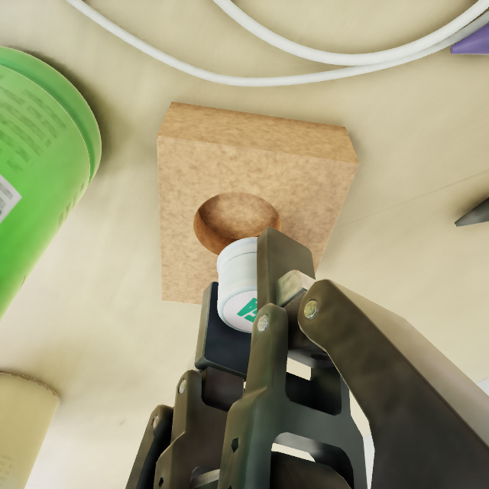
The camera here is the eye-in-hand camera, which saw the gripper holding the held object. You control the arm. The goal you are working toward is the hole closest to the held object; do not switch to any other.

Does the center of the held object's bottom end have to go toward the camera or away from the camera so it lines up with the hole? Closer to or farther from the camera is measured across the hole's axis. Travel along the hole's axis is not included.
toward
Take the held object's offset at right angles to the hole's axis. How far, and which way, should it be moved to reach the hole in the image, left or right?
9 mm left
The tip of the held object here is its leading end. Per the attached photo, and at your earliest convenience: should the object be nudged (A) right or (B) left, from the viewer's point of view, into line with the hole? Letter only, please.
B
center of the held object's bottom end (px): x=256, y=265
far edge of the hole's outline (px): x=237, y=259
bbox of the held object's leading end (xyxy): [217, 236, 296, 291]
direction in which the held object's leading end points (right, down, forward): [0.01, -0.69, 0.73]
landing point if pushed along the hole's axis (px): x=256, y=239
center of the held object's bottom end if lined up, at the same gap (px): x=235, y=253
